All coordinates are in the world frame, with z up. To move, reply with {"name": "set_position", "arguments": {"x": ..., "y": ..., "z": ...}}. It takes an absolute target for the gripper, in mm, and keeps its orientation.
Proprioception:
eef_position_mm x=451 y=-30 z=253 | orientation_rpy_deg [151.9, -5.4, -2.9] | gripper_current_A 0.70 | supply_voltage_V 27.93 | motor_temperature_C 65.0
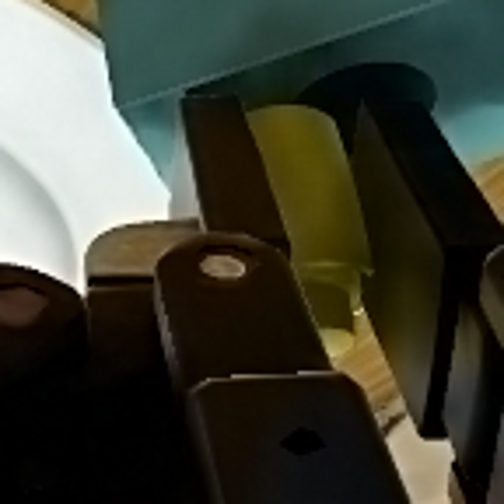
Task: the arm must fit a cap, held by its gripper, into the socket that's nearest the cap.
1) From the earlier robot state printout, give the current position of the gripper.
x=451 y=-30 z=253
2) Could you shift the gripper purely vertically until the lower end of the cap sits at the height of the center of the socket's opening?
{"name": "set_position", "arguments": {"x": 451, "y": -30, "z": 250}}
